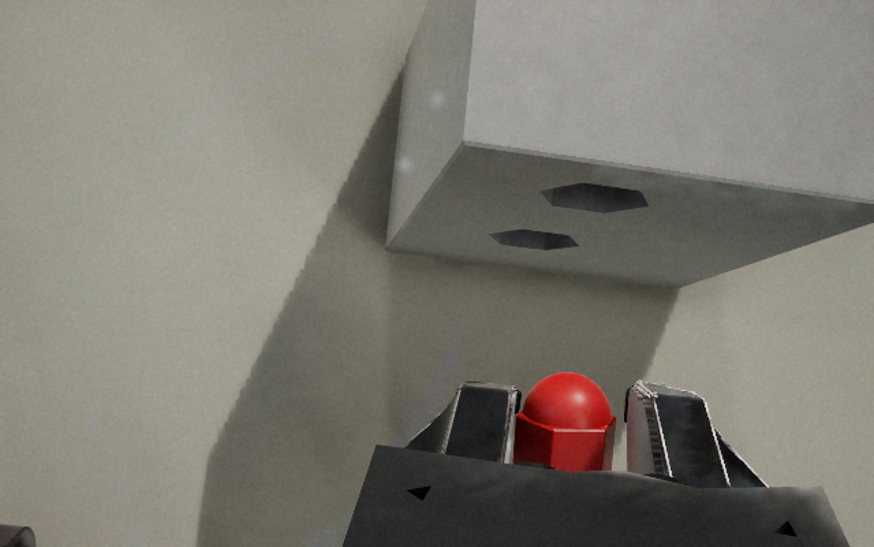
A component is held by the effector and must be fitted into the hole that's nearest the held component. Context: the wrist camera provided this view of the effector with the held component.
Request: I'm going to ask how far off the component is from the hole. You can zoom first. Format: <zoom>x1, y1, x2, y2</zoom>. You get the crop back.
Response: <zoom>230, 0, 730, 500</zoom>
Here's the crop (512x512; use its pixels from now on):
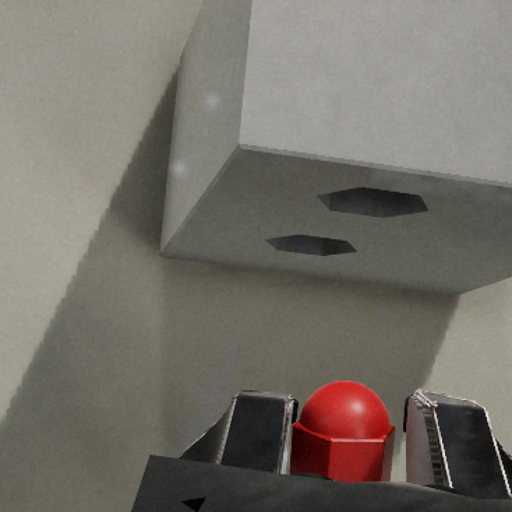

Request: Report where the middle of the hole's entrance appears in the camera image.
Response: [373, 203]

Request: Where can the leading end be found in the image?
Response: [348, 382]

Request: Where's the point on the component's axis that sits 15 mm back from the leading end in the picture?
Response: [339, 478]

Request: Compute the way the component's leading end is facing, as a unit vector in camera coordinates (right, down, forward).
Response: [0.06, -0.99, -0.16]

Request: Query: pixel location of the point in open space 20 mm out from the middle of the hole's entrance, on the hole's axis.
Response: [364, 324]

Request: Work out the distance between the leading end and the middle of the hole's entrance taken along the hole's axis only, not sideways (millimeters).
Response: 30.2 mm

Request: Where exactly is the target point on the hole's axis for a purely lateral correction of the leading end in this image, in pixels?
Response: [360, 388]

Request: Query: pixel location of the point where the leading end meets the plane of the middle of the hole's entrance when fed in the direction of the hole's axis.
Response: [362, 186]

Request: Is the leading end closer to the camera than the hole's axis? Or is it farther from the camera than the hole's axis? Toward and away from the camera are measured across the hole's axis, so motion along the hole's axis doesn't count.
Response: Closer

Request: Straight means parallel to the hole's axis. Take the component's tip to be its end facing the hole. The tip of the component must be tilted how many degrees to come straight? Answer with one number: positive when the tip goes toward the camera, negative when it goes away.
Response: -18.9°

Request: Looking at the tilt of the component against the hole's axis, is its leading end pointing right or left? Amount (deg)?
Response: Right, 0.9 degrees

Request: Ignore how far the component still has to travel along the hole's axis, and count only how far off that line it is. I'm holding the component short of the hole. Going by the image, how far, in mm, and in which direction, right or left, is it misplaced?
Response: 1.8 mm, left

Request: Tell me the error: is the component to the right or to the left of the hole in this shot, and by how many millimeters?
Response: To the left, 1.8 millimeters
